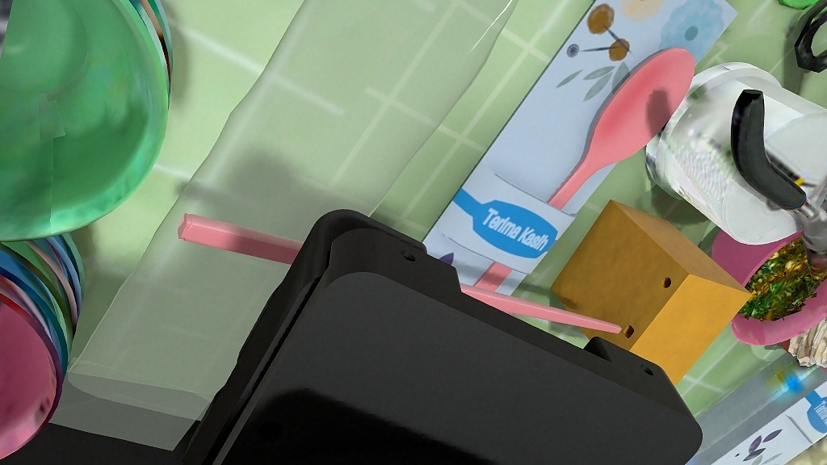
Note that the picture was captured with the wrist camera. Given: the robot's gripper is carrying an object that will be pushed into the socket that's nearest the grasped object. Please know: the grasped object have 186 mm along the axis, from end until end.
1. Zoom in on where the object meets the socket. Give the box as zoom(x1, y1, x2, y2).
zoom(560, 260, 690, 390)
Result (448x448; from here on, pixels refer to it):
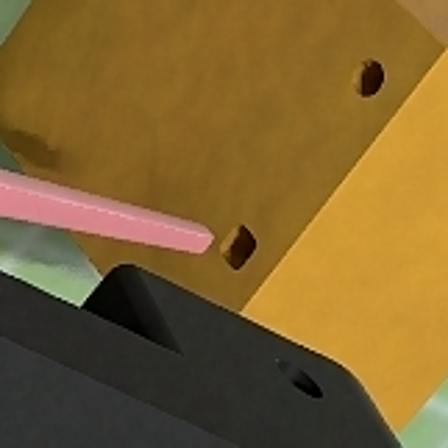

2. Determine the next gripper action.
Swing the object's tail end 8° further from the camera, pivoting on its leading end. Move the object 3.5 mm further from the camera. Then slide it straight in.
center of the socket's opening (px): (238, 246)
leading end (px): (200, 238)
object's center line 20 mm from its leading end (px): (98, 214)
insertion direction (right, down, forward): [0.85, 0.25, 0.46]
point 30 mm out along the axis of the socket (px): (65, 203)
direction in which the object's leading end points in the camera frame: [0.79, 0.23, 0.57]
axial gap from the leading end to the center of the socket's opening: 10.4 mm
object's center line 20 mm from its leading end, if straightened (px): (82, 209)
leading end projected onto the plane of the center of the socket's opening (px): (258, 253)
